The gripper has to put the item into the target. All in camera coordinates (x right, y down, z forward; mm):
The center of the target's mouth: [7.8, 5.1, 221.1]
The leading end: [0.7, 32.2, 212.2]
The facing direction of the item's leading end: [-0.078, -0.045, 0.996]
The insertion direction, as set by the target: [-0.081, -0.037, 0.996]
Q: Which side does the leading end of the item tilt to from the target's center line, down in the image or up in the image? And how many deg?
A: 0 degrees

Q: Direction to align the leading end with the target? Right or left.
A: Right

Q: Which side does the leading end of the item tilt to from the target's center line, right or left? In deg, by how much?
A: 0 degrees

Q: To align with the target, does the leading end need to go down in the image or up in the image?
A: Up
